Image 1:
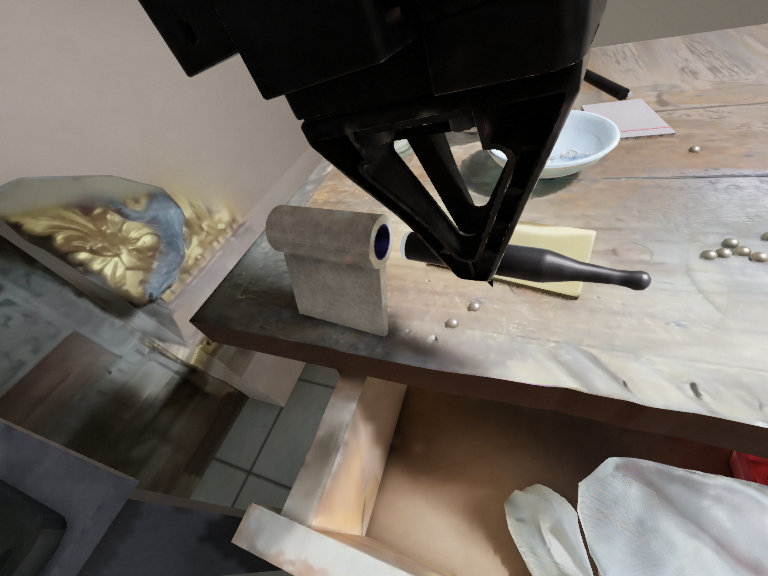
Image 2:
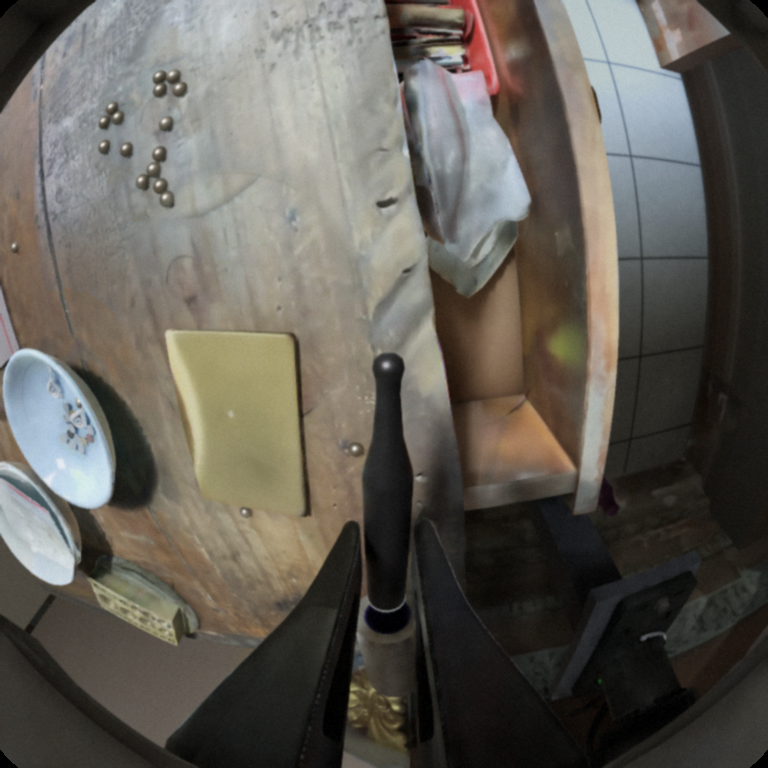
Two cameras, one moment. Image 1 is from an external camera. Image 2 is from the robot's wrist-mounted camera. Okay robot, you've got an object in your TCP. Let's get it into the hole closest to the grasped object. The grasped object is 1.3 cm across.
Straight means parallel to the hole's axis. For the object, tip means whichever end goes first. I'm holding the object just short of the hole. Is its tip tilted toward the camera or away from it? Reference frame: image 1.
Away from the camera.
